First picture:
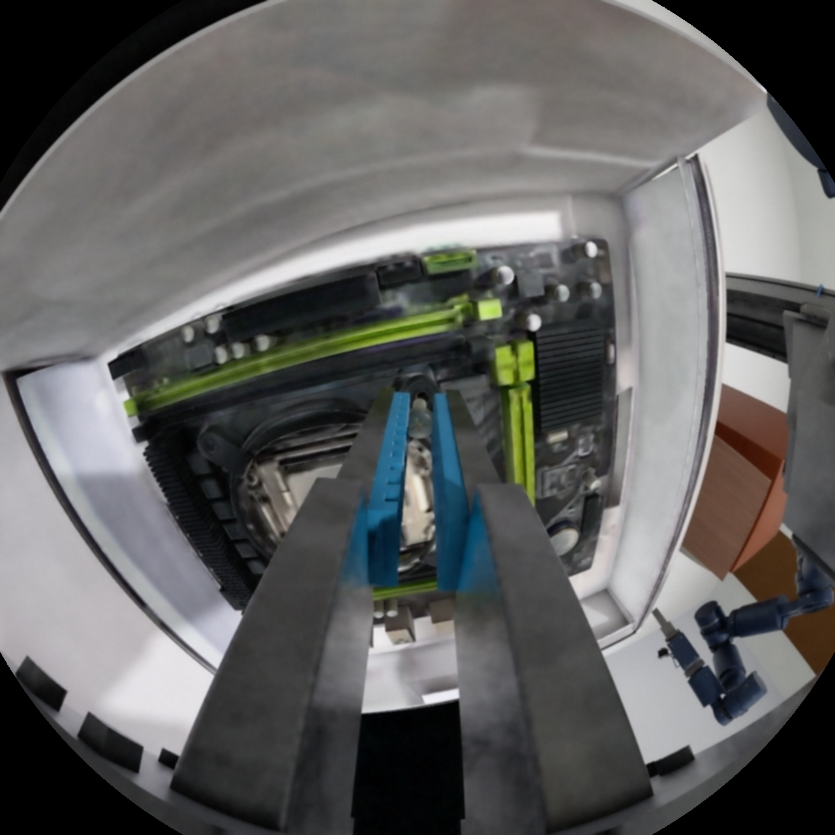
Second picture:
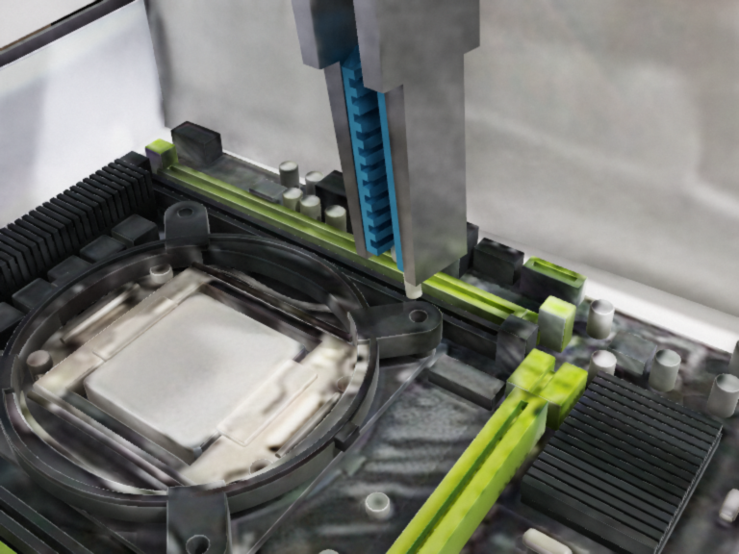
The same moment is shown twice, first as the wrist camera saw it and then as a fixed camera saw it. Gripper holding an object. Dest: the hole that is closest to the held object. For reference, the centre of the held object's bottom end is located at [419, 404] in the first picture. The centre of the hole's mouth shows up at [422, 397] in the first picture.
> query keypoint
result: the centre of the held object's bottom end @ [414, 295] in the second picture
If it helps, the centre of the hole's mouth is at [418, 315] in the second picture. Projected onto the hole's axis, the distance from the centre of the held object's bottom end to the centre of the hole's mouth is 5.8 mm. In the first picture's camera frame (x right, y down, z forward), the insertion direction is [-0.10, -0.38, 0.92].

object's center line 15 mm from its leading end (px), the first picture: [418, 425]
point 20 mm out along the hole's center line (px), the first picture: [431, 422]
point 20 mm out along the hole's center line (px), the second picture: [420, 252]
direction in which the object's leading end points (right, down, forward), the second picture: [0.13, 0.80, 0.59]
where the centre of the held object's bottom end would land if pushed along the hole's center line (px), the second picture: [413, 312]
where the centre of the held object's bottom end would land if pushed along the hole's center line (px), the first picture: [417, 397]
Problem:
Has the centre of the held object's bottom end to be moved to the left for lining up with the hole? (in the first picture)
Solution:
no
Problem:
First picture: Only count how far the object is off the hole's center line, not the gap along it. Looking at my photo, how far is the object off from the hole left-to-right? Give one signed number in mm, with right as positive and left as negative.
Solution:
-1.5 mm
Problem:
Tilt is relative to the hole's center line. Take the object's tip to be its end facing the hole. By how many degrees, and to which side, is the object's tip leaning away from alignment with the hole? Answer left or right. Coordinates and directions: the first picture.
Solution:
7 degrees, right
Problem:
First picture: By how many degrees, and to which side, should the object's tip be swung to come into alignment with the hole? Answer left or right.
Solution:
7 degrees, left
